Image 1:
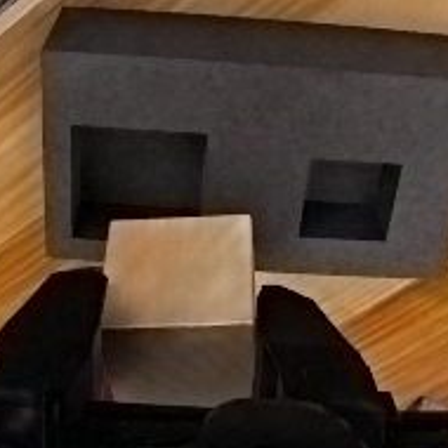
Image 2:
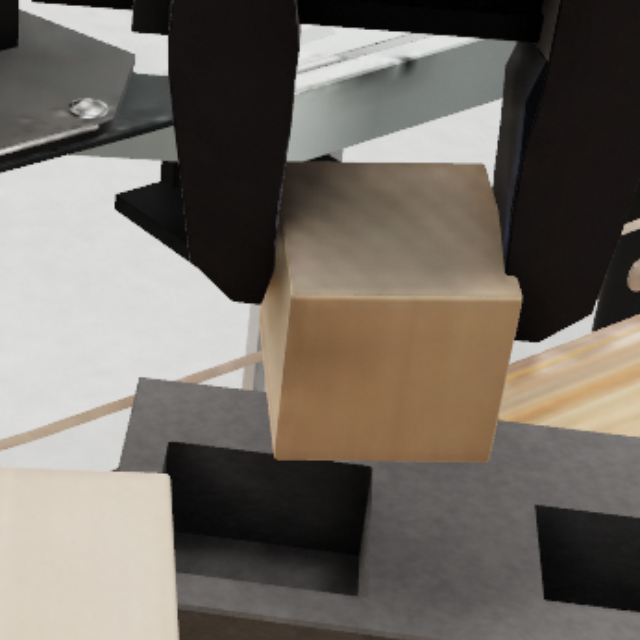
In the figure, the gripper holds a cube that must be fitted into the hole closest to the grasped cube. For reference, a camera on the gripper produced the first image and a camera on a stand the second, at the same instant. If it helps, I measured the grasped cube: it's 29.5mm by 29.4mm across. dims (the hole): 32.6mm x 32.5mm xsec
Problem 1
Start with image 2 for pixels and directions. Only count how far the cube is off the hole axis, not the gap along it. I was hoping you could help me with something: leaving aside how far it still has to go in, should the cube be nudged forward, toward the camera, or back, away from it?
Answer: back
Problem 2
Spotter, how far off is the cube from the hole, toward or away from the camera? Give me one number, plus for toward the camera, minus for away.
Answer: +2.3 mm
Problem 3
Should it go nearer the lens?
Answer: No
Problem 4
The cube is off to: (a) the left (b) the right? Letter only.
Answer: b
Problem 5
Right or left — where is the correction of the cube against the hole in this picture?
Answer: Left
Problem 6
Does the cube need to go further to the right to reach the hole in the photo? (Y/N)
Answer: N
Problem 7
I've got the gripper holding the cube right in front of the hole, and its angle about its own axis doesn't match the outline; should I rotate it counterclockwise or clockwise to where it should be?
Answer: Rotate it 8.9° clockwise.
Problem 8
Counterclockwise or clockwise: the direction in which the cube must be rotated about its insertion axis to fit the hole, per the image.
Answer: clockwise
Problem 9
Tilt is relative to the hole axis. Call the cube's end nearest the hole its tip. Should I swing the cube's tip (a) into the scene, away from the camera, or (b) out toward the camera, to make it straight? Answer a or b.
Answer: b
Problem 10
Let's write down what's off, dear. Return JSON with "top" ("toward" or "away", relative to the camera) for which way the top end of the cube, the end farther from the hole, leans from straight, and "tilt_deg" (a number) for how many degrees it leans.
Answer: {"top": "toward", "tilt_deg": 9.6}
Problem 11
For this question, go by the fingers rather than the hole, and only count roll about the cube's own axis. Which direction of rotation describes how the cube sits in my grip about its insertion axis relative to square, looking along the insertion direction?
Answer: Counterclockwise
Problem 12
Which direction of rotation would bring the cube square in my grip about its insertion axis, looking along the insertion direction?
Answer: Clockwise
